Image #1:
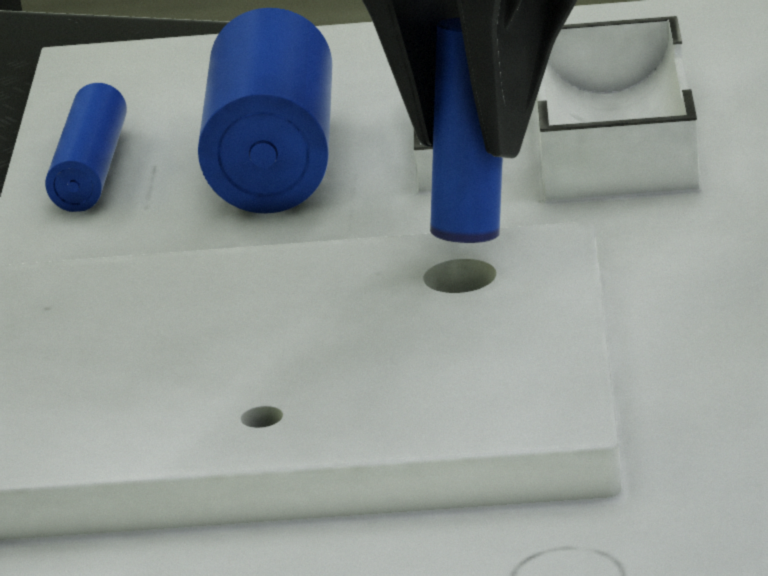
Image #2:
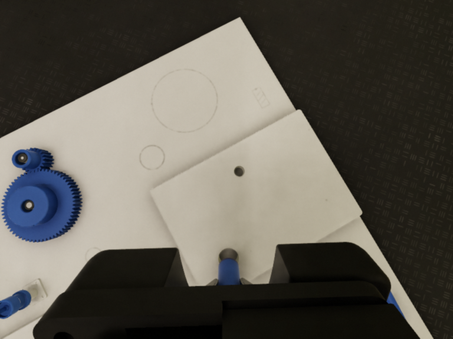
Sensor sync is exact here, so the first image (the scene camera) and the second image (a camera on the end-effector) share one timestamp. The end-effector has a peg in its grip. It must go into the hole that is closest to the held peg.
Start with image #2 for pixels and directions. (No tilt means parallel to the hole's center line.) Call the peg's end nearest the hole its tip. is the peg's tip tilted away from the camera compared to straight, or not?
no

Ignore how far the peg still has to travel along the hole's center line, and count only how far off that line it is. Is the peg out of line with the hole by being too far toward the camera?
No
